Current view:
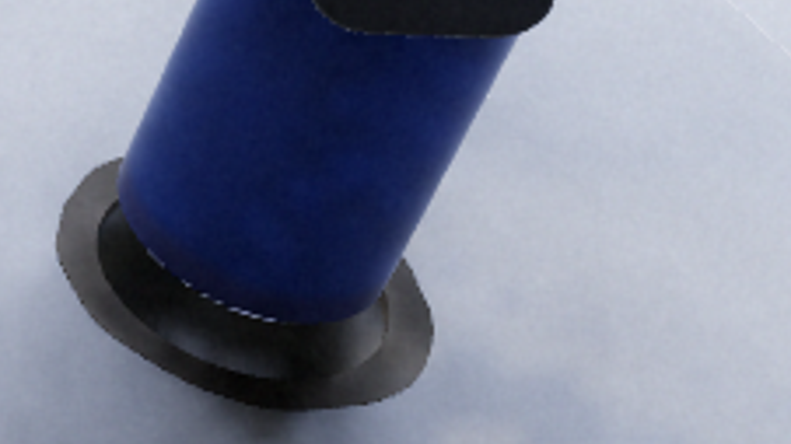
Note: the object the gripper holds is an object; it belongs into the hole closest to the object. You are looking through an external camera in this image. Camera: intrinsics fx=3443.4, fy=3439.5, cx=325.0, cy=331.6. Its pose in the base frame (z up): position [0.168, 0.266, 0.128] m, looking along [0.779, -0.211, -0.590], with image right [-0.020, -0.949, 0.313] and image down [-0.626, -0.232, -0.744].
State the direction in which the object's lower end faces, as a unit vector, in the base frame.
[0.02, 0.06, -1.00]

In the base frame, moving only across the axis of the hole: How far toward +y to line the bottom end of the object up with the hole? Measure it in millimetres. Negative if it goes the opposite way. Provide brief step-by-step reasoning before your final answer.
Move to the right ≈ 0.6 mm, along [-0.23, -0.97, 0.00]
Move away from the viewer ≈ 0.1 mm, along [0.97, -0.23, 0.00]
y: 0.6 × -0.97 + 0.1 × -0.23 = -0.6 mm
Answer: -0.6

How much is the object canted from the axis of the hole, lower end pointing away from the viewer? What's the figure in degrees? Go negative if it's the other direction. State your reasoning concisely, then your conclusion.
Lower end at (251, 229)
10 mm back along its center line: (318, 92)
If it were straight, that would be at (307, 87)
The difference has a component of 0.3 px toward the viewer
At about 10.06 px/mm, that's 0.3 / 10.06 = 0.0 mm
Its upper end leans asin(0.0 / 10) = 0° that way
Answer: 0

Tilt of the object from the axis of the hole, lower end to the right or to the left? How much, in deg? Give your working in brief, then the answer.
Lower end at (251, 229)
10 mm back along its center line: (318, 92)
If it were straight, that would be at (307, 87)
The difference has a component of 12.4 px to the right
At about 18.7 px/mm, that's 12.4 / 18.7 = 0.7 mm
Its upper end leans asin(0.7 / 10) = 4° that way, so its lower end points to the left
Answer: 4° left

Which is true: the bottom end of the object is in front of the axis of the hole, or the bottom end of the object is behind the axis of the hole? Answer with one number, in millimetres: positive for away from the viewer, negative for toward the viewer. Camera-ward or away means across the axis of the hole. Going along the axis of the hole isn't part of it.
-0.1

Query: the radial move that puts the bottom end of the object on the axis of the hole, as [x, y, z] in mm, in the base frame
[0.0, -0.6, 0.0]
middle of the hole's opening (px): (243, 276)
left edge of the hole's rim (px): (100, 219)
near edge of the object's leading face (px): (218, 310)
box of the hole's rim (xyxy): [95, 178, 389, 379]
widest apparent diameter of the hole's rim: 305 px
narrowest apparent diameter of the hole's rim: 178 px
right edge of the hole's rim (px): (387, 333)
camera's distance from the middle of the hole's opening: 19.2 cm
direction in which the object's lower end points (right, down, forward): [-0.37, 0.72, 0.59]
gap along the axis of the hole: 3.2 mm
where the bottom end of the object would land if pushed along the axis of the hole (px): (233, 273)
